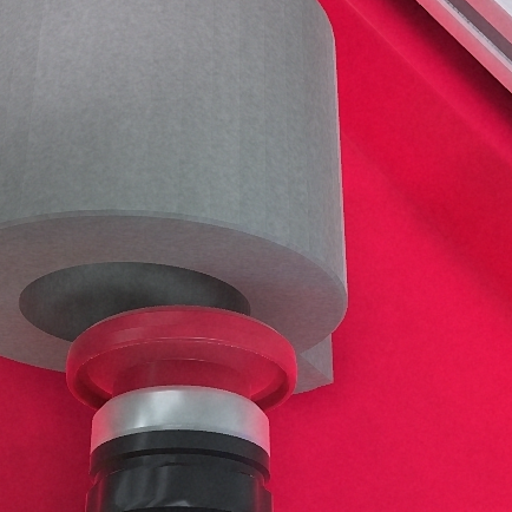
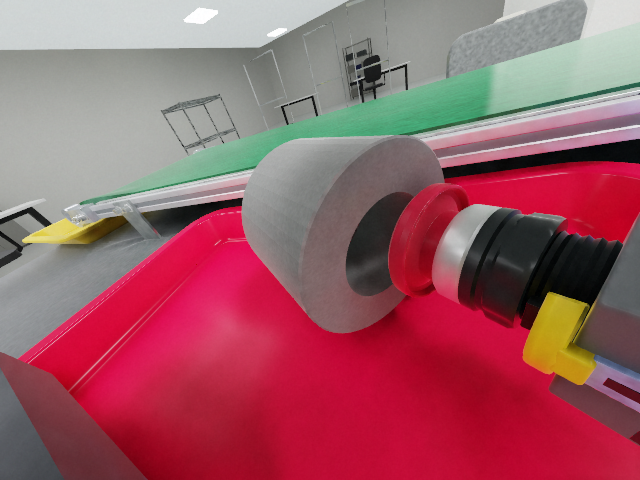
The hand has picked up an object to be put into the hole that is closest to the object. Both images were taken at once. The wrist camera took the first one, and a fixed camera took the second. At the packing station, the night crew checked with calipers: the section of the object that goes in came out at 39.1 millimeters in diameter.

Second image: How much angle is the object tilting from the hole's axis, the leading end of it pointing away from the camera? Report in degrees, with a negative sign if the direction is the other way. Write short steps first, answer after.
Leading end at x=417, y=238
30 mm back along its center line: x=529, y=272
If it were straight, that would be at x=526, y=278
The difference has a component of 0.6 px nearer to the camera
At about 0.57 px/mm, that's 0.6 / 0.57 = 1.1 mm
Its tail end leans asin(1.1 / 30) = 2° that way, so its leading end points further from the camera
=> 2
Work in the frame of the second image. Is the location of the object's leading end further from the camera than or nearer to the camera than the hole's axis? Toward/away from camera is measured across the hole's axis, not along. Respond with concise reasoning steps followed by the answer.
The second image: leading end at x=417, y=238, hole at x=387, y=247
The first image: leading end at x=182, y=343, hole at x=135, y=311
Let g be the gap along the axis, d the offset away from the second image's camera, and s the offset downward in the second image
s ≈ -7.2 mm
In the second image it looks 7.8 mm out along the axis: 0.85 g + 0.53 d + 0.03 s = 7.8
In the first image it looks 8.4 mm across the axis (right is positive): 0.74 d - 0.67 s = 8.4
Solving: g = 6.4 mm, d = 4.8 mm
=> Further
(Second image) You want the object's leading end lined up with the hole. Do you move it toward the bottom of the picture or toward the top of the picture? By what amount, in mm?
Down, 7.2 mm
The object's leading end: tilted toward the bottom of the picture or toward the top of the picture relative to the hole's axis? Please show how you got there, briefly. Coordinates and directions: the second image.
Leading end at x=417, y=238
30 mm back along its center line: x=529, y=272
If it were straight, that would be at x=526, y=278
The difference has a component of 6.3 px toward the top of the picture
At about 4.13 px/mm, that's 6.3 / 4.13 = 1.5 mm
Its tail end leans asin(1.5 / 30) = 3° that way, so its leading end points toward the bottom of the picture
=> Down
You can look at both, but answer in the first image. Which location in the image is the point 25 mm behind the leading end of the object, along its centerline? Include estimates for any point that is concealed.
x=179, y=486
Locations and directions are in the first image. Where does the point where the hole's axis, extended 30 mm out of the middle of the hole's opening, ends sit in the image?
x=126, y=481
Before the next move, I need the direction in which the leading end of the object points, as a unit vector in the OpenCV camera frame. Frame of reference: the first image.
[0.00, -0.84, 0.55]
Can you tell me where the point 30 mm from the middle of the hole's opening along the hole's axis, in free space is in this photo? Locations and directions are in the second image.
x=479, y=289
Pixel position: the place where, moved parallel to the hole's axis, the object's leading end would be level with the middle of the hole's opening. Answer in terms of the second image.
x=402, y=232
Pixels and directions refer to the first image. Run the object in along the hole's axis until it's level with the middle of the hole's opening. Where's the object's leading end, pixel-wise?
x=183, y=308
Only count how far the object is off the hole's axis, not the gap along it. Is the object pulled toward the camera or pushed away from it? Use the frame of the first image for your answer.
pulled
